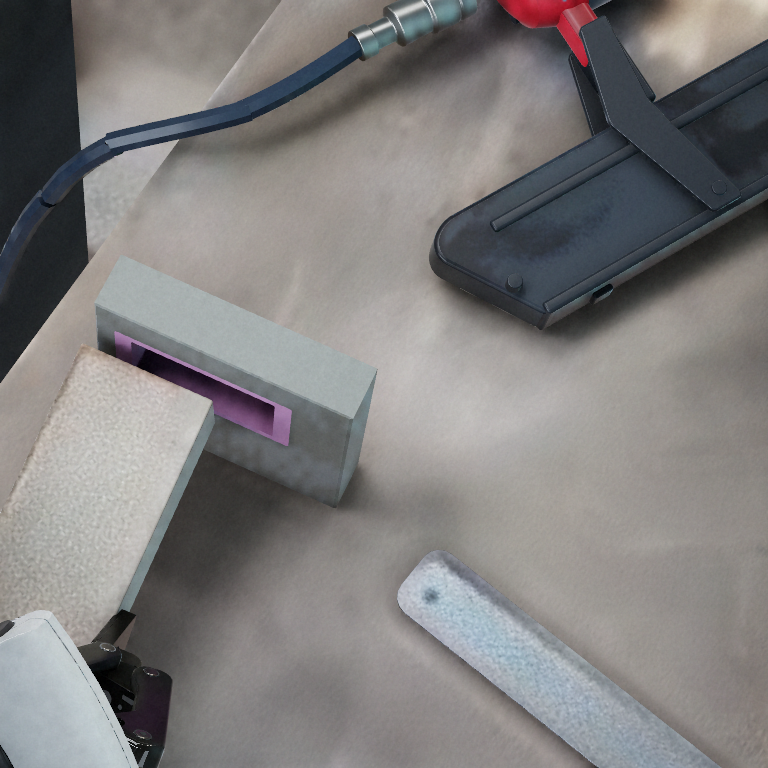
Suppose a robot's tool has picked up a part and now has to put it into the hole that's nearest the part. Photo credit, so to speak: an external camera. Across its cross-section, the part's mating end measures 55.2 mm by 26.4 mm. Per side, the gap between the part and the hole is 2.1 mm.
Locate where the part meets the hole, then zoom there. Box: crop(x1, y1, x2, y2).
crop(0, 140, 440, 580)
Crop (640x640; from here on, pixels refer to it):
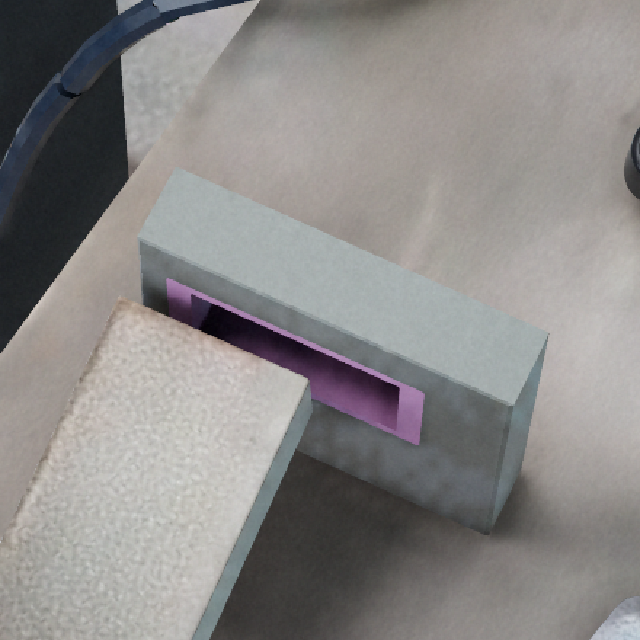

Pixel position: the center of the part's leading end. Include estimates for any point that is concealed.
(217, 352)

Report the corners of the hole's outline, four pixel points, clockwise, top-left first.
(190, 293), (400, 387), (395, 430), (192, 339)

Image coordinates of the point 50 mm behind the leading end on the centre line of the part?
(132, 520)

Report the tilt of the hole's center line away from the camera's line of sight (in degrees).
70 degrees

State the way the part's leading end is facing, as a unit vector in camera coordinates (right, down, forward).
[0.41, -0.86, 0.31]

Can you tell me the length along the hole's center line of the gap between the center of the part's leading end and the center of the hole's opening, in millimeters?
5.4 mm

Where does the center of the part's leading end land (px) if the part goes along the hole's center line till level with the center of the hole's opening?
(226, 335)

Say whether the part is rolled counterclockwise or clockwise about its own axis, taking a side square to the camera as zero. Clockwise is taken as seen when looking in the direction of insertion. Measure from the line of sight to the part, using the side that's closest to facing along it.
Counterclockwise

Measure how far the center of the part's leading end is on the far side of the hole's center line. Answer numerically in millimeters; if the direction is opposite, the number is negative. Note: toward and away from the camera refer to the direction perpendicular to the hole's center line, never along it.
+5.5

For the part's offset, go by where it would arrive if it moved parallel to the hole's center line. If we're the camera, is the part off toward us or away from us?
away from us

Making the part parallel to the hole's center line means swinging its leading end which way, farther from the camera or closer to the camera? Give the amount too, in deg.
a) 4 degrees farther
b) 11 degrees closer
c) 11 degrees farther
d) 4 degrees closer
a

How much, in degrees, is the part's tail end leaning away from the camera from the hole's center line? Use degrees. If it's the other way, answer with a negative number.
+4

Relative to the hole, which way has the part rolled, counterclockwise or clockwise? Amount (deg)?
0 degrees

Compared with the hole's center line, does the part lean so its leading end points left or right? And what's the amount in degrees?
Left, 1 degree

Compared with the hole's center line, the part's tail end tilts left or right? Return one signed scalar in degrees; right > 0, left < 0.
+1
